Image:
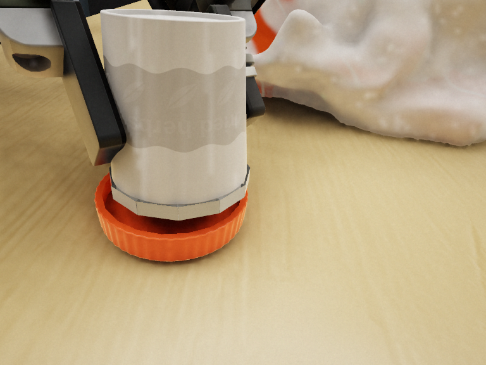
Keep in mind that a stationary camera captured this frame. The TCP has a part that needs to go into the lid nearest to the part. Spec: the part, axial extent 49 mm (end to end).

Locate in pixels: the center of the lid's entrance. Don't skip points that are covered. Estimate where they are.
(174, 187)
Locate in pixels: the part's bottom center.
(182, 179)
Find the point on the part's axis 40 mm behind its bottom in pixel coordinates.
(177, 52)
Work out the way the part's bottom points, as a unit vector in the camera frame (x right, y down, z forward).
[-0.06, 0.86, 0.50]
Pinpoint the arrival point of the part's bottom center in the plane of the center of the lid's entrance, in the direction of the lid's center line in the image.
(182, 191)
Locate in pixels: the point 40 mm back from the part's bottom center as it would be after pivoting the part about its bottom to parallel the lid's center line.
(181, 54)
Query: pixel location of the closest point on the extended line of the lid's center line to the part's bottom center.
(174, 175)
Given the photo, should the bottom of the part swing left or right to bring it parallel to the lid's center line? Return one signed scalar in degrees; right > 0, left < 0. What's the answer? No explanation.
-1
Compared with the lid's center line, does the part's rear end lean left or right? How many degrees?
Left, 1°
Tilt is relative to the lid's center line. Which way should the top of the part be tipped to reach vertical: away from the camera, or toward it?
toward
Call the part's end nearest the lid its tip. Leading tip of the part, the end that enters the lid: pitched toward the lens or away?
Toward the lens
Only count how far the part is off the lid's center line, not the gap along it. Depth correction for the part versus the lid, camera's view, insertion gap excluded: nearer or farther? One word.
farther
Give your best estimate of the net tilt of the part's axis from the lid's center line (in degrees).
4°
